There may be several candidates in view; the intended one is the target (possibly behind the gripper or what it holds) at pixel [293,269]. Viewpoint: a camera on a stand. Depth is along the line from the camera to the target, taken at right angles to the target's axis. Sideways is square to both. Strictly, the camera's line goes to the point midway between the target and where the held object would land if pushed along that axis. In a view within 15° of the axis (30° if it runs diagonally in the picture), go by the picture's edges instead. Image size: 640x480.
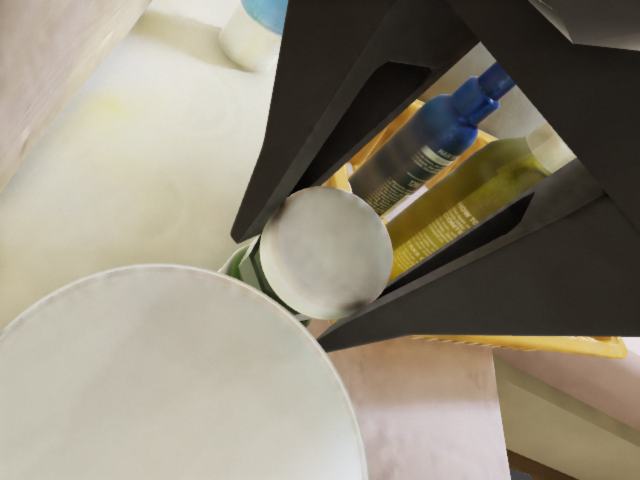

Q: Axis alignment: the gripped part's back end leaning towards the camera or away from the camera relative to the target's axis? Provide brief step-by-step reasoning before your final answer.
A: Leading end at [321, 257]
10 mm back along its center line: [338, 242]
If it were straight, that would be at [344, 236]
The difference has a component of 7.3 px towards the camera
At about 2.62 px/mm, that's 7.3 / 2.62 = 2.8 mm
Its back end leans asin(2.8 / 10) = 16° that way, so its leading end points away from the camera
Final answer: Towards

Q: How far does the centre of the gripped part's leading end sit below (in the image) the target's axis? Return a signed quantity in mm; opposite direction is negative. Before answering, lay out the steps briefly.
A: Leading end at [321, 257], target at [293, 269]
Gap along the axis ≈ 12.5 mm
Pushed straight on, it lands at [295, 279]
Its miss has a component of 8.6 px down in the image
Scale that way ≈ 3.69 px/mm
Offset = 8.6 / 3.69 = 2.3 mm
Final answer: 2.3

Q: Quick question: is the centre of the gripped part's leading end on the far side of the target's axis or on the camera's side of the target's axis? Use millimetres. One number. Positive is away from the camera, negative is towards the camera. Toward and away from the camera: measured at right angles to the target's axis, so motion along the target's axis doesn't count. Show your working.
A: Leading end at [321, 257], target at [293, 269]
Gap along the axis ≈ 12.5 mm
Pushed straight on, it lands at [295, 279]
Its miss has a component of 5.8 px towards the camera
Scale that way ≈ 2.63 px/mm
Offset = 5.8 / 2.63 = 2.2 mm
Final answer: -2.2
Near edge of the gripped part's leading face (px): [277, 296]
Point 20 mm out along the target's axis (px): [336, 231]
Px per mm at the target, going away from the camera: 2.6
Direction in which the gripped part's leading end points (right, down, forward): [-0.39, 0.38, 0.84]
